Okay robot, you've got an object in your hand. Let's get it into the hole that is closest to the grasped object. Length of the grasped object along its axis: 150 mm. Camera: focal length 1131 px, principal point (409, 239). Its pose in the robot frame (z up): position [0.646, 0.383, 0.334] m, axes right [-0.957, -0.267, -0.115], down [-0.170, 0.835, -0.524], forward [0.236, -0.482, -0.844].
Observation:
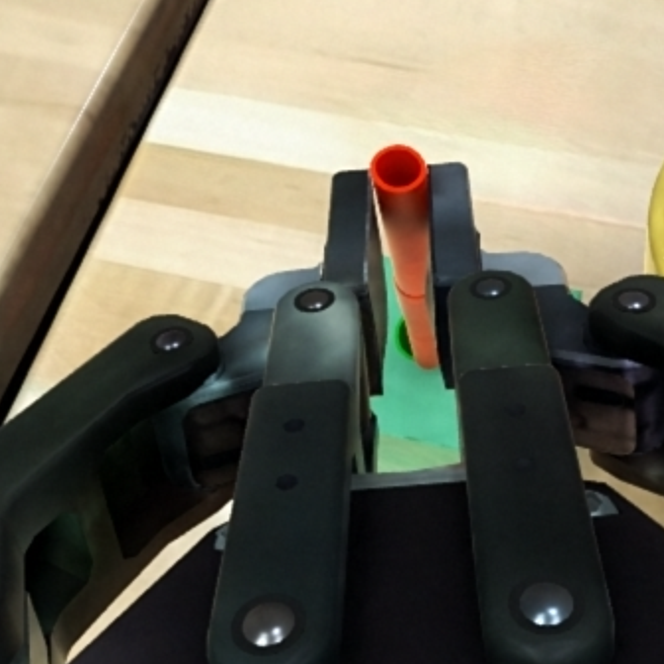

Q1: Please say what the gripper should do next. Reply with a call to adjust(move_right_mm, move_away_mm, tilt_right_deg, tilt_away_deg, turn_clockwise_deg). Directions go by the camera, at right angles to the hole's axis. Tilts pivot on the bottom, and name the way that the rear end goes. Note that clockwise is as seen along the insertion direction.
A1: adjust(-0.3, 7.4, -1, 15, 0)
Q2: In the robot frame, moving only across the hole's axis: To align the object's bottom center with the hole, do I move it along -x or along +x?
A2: +x
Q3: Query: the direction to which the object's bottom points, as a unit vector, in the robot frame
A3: [0.13, -0.23, -0.96]
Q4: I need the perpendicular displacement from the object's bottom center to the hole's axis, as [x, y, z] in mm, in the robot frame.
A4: [3.6, -6.5, 0.0]
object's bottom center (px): (429, 352)
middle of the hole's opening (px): (423, 333)
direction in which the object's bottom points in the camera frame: [0.05, 0.29, 0.96]
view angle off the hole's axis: 28 degrees
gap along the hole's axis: 0.24 cm
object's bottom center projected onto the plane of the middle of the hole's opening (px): (430, 355)
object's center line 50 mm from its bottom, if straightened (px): (409, 263)
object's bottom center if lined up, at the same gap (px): (423, 329)
